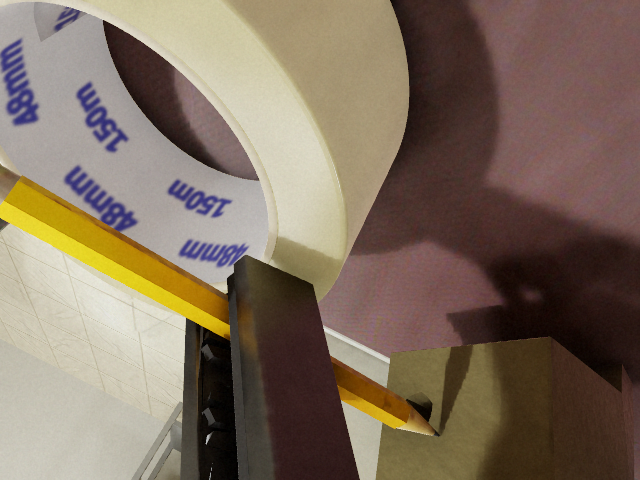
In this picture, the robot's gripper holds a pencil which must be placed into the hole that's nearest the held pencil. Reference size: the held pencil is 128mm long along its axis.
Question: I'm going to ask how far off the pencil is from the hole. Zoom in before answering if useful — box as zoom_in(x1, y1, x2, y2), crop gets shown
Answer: zoom_in(370, 320, 530, 480)
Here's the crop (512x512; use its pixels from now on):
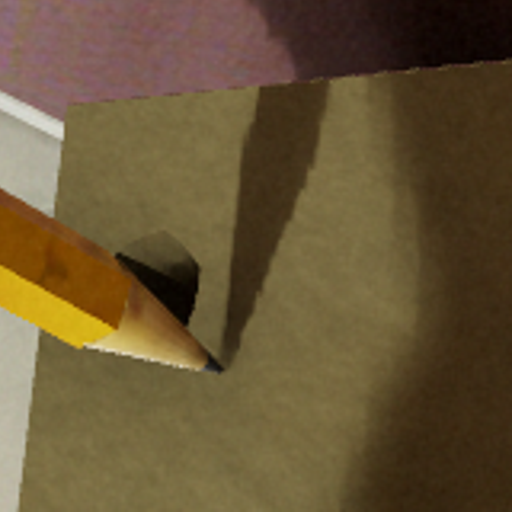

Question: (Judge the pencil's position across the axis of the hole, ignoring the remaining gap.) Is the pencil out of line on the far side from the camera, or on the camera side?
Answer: On the camera side, 9.9 mm.

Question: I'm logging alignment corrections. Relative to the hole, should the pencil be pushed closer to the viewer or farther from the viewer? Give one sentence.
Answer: It should be pushed farther from the viewer.

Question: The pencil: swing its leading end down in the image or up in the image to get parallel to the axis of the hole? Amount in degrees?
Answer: up, 4°

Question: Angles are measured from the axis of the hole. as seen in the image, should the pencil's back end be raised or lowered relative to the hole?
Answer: it should be lowered.

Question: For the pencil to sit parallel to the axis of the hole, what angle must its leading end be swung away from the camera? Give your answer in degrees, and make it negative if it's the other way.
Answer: 5

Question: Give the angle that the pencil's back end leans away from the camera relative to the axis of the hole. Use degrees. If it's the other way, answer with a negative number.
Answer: 5

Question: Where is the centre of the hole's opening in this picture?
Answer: x=150, y=289

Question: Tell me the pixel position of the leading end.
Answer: x=220, y=369

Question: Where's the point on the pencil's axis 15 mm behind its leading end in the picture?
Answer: x=108, y=307

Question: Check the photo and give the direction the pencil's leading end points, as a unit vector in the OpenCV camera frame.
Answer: [0.71, 0.52, 0.48]

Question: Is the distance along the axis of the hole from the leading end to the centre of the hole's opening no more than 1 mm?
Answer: yes

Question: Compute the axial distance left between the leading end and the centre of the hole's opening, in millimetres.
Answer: 0.3 mm

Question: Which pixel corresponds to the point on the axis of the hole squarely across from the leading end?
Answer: x=149, y=288

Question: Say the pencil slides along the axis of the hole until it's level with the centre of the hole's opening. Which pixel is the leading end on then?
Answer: x=222, y=370
